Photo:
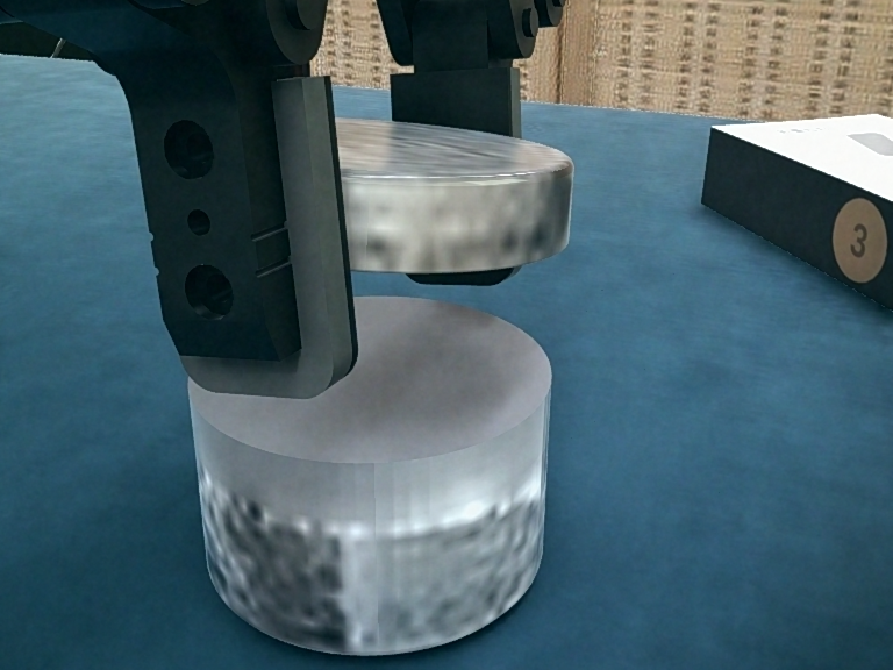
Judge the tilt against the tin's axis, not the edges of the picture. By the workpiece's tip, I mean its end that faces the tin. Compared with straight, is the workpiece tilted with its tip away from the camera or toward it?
It's tilted with its tip toward the camera.

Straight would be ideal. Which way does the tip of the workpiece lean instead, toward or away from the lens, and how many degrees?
Toward the lens, 7°

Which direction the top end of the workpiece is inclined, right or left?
It is inclined to the right.
